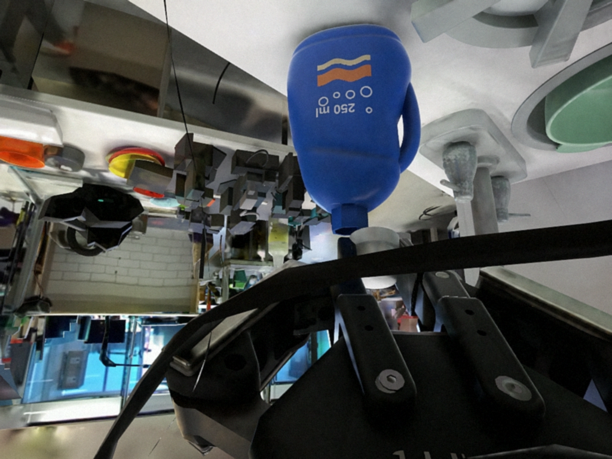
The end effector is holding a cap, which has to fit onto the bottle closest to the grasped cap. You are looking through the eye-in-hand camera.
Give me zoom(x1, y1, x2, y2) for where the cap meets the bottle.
zoom(300, 190, 430, 320)
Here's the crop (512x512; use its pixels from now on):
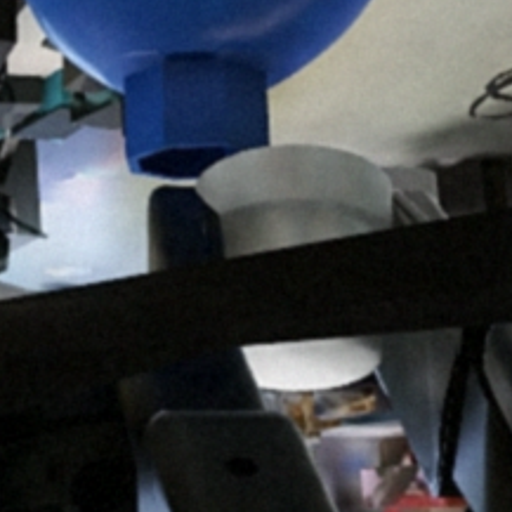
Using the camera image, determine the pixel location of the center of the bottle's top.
x=198, y=163
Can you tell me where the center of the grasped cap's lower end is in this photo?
x=290, y=191
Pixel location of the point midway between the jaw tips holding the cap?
x=283, y=249
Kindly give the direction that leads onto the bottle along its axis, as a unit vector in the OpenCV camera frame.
[0.00, -0.97, 0.26]
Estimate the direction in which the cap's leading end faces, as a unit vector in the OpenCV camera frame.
[0.05, -0.86, 0.50]
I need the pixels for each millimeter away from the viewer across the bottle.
1.9
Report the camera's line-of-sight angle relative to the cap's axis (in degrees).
62 deg
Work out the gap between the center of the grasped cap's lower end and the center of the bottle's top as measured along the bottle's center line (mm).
5.0 mm
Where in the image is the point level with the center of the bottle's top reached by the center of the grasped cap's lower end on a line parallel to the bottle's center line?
x=288, y=154
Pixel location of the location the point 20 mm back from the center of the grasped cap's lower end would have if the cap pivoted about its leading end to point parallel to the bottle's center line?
x=300, y=348
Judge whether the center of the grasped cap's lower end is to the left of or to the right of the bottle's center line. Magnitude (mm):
right, 11.6 mm
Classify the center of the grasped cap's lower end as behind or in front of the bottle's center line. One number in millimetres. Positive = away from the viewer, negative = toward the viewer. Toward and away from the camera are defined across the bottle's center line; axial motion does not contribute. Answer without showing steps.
-2.4
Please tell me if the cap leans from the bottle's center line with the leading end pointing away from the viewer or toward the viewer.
away
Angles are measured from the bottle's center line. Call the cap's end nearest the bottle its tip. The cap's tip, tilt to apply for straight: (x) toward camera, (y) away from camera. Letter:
x
